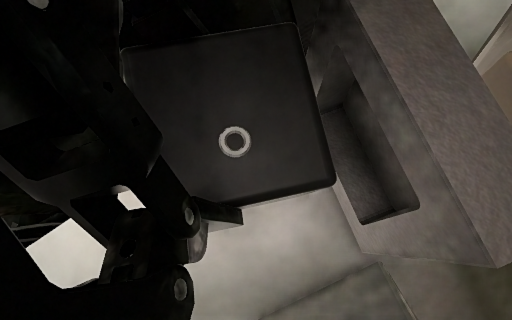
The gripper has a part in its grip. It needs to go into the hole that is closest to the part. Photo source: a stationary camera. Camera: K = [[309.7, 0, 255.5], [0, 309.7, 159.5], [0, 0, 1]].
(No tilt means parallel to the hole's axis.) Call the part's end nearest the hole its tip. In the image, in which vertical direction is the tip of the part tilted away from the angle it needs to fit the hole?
Down
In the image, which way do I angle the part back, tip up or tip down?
Tip up
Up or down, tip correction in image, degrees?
Up 8°
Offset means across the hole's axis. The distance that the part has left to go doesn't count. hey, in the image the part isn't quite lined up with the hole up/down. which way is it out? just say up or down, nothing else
up
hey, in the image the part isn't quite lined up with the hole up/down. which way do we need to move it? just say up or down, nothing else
down
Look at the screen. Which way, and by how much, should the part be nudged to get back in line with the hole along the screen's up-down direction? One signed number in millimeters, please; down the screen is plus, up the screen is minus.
+21.6 mm
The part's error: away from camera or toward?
Away from the camera.
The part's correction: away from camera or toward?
Toward the camera.
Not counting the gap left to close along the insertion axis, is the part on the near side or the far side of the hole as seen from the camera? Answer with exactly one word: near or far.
far
